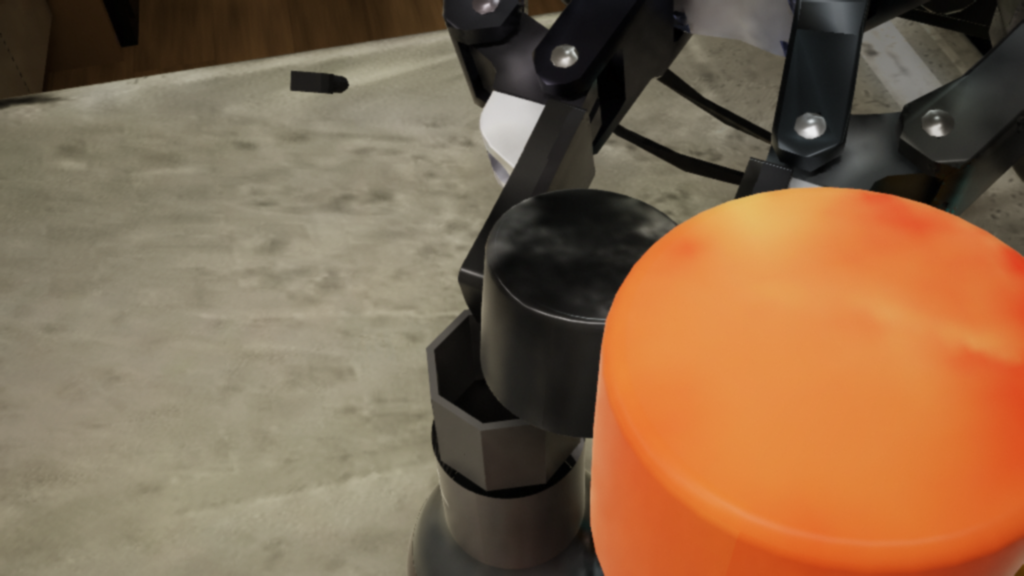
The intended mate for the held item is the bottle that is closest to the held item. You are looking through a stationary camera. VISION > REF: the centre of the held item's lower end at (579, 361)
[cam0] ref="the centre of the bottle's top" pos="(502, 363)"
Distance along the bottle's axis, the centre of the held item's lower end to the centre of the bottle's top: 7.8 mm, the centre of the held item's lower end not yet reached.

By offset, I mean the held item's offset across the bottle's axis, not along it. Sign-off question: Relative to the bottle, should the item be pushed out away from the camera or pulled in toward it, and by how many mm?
Out away from the camera, 5.6 mm
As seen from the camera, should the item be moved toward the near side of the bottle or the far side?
far
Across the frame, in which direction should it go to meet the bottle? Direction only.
left
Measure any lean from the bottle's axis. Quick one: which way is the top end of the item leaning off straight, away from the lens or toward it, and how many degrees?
Away from the lens, 8°
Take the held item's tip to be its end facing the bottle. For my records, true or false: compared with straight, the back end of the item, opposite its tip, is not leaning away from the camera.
False
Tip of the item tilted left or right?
Left
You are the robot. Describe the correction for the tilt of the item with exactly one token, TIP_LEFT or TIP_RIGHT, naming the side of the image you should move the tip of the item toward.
TIP_RIGHT
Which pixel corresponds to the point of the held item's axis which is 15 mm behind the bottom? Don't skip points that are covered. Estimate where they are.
(588, 294)
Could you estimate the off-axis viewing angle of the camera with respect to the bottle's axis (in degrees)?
36
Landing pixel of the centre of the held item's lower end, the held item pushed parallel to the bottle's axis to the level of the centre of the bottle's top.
(578, 388)
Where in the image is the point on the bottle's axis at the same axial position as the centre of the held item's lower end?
(501, 336)
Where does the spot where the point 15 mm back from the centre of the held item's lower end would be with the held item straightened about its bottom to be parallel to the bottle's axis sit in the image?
(581, 304)
